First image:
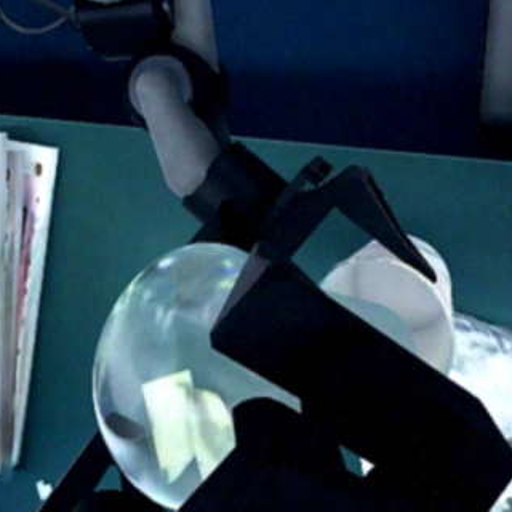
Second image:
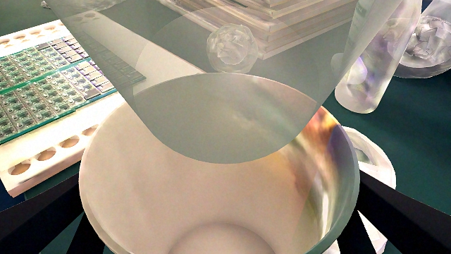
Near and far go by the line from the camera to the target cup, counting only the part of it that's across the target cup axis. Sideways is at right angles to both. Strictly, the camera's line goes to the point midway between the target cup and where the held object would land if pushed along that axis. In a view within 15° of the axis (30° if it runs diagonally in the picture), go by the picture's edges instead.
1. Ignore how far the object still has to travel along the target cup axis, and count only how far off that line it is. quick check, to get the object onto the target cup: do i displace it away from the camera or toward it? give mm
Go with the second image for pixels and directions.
toward the camera, 3.2 mm

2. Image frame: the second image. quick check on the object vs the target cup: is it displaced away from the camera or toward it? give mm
away from the camera, 3.2 mm

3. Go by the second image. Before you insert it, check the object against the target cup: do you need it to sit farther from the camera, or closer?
Closer

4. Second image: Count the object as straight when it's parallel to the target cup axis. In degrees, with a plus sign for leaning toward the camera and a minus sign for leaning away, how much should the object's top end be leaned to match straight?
-23°

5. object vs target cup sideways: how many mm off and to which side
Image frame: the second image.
1.8 mm, right
